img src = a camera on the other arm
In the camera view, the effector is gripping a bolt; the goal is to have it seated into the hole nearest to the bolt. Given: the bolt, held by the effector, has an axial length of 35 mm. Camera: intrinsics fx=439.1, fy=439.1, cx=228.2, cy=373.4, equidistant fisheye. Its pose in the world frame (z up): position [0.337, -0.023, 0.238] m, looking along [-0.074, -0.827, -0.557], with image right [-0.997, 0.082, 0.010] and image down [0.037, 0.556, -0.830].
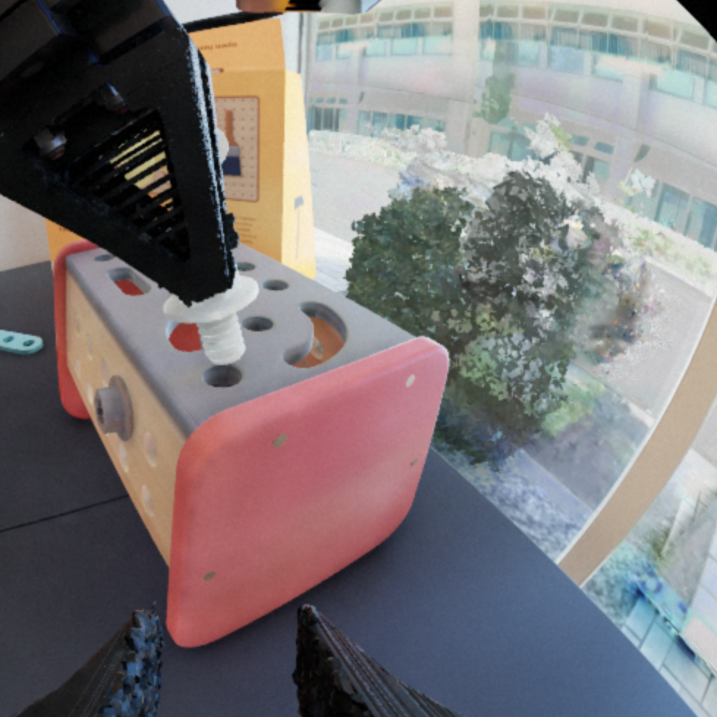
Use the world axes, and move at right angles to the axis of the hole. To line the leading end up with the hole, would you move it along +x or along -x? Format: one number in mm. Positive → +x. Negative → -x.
+1.8
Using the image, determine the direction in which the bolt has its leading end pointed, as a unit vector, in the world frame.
[-0.24, 0.05, -0.97]
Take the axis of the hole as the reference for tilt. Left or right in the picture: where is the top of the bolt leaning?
Left
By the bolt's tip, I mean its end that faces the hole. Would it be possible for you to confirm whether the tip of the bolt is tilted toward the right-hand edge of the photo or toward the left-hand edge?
It is tilted toward the right-hand edge.
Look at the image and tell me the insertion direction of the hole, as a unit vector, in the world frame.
[0.00, 0.00, -1.00]
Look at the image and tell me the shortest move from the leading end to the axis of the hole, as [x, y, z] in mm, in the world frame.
[1.8, -2.9, 0.0]
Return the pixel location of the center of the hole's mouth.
(222, 375)
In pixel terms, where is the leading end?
(227, 356)
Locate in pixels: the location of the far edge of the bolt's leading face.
(227, 347)
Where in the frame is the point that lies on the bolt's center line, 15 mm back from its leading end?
(218, 321)
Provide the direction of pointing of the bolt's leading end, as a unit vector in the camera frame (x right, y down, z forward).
[0.23, 0.83, 0.51]
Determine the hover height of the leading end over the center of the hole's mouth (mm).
10.4 mm
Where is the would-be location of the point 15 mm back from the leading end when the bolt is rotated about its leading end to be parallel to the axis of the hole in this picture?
(228, 320)
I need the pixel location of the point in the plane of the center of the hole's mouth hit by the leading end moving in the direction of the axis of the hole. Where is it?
(227, 379)
